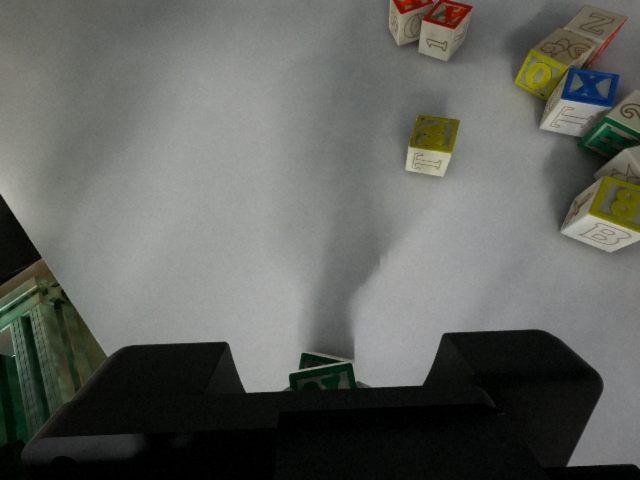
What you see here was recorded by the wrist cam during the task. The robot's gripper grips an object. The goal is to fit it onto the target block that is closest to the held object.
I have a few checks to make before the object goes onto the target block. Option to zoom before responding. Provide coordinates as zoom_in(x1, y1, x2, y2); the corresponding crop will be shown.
zoom_in(250, 310, 420, 480)
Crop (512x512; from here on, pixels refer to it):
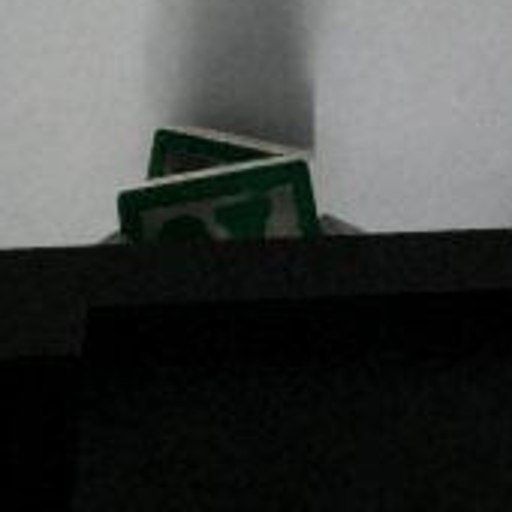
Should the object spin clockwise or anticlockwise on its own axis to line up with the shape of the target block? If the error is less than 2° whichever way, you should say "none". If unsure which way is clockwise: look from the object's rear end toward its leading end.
Clockwise
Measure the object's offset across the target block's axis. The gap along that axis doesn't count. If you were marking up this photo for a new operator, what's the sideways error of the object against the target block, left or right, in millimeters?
Right, 3.0 mm
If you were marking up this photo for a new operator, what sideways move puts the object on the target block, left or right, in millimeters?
Left, 3.0 mm
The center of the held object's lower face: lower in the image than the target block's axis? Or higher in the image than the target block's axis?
Lower
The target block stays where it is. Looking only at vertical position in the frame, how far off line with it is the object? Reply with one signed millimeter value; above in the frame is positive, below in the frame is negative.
-4.5 mm
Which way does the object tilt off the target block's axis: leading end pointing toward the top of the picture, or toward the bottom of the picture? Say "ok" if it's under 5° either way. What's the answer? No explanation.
ok
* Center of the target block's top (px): [213, 226]
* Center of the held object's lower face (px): [224, 258]
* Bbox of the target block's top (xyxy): [120, 125, 305, 337]
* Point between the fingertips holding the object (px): [222, 242]
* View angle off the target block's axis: 12°
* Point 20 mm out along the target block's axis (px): [191, 240]
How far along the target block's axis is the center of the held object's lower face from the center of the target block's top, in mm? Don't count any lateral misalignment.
Can't tell exactly from nearly end-on: probably 1 to 20 mm. A look from the side would settle it.
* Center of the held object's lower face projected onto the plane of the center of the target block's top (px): [229, 253]
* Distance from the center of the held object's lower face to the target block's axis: 5.4 mm
